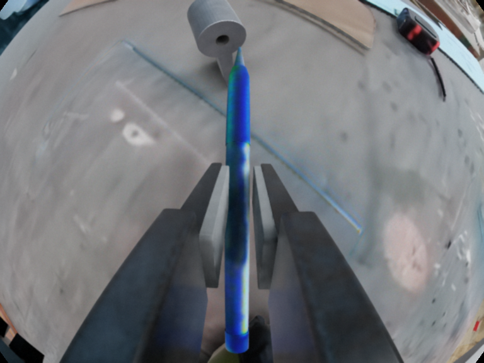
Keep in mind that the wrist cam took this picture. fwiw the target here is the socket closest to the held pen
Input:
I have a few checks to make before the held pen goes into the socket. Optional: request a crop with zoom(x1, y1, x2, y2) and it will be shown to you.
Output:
zoom(200, 10, 300, 110)
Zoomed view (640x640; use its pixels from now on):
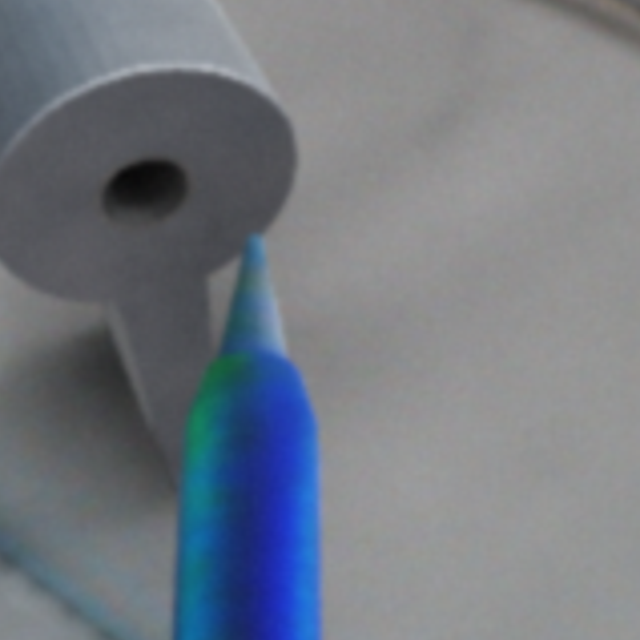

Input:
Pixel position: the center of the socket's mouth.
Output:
[145, 193]

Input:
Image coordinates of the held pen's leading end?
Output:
[254, 240]

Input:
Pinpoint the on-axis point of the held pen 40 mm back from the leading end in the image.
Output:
[248, 591]

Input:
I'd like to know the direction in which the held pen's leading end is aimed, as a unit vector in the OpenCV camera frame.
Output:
[0.01, -0.99, 0.15]

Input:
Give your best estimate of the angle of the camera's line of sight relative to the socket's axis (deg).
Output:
43°

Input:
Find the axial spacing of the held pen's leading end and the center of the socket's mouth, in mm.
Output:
8.3 mm

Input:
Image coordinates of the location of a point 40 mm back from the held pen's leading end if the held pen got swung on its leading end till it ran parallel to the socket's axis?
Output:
[415, 571]

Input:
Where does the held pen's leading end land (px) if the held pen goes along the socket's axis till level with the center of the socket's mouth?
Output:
[226, 188]

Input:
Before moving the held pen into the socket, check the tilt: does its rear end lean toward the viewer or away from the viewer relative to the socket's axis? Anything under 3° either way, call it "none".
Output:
toward

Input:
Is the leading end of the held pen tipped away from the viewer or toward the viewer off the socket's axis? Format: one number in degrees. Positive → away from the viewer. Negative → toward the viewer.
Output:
5

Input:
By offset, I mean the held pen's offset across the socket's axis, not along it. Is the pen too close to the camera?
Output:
No.

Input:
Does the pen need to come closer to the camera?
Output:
Yes.

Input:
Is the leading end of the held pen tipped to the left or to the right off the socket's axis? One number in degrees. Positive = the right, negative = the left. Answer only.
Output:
18

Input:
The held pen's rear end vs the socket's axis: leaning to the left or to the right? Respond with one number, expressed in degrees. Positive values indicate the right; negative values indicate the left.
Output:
-18
